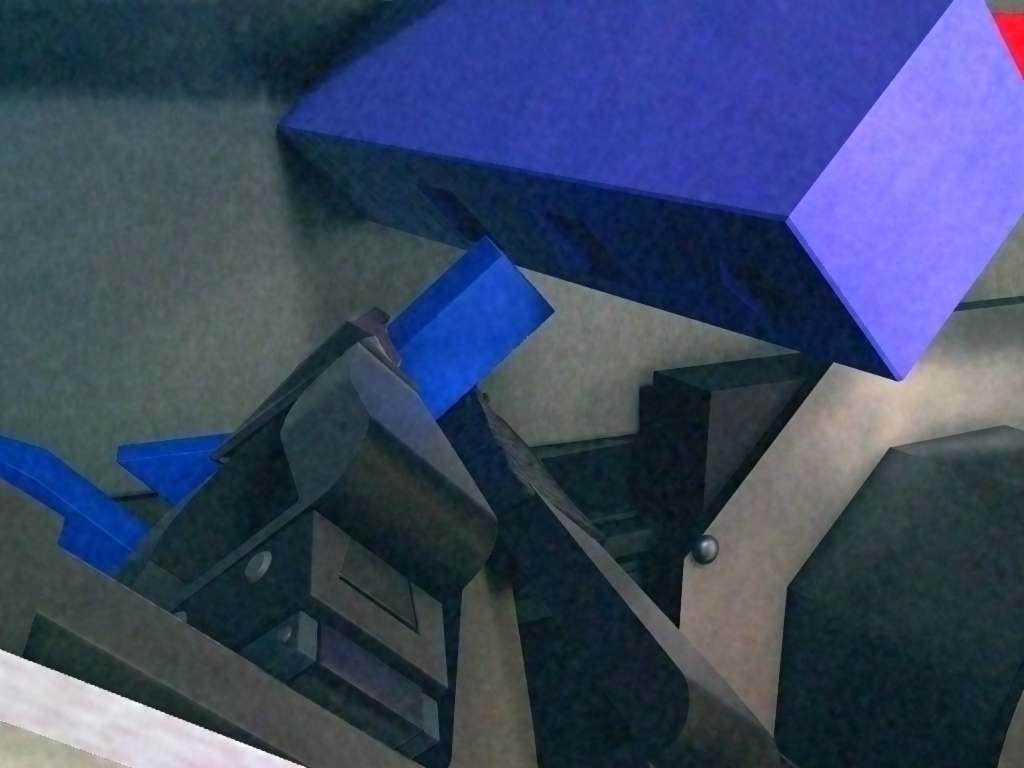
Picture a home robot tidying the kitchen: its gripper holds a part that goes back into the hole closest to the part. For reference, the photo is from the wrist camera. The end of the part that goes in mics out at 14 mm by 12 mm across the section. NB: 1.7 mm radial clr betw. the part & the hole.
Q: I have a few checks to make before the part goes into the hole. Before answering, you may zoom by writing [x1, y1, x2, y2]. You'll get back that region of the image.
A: [380, 80, 680, 380]
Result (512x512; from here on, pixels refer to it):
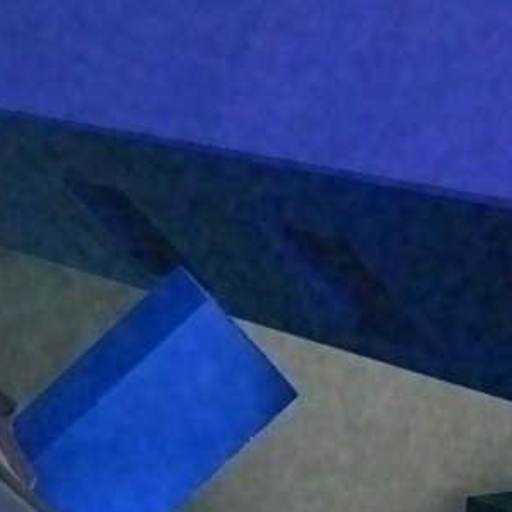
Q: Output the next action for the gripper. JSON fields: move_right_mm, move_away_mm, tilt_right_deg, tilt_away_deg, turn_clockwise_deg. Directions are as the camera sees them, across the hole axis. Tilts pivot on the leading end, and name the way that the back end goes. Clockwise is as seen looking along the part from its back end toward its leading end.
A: {"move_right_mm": 5.9, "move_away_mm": 0.0, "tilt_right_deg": 9, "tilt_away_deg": -15, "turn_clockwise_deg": 7}
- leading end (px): (239, 328)
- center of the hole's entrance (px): (348, 288)
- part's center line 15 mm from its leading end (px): (127, 432)
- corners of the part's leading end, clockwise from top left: (179, 262), (267, 357), (300, 396), (208, 297)
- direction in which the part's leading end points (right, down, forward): [0.74, -0.67, -0.09]
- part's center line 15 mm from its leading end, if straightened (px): (144, 446)
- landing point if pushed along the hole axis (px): (301, 250)
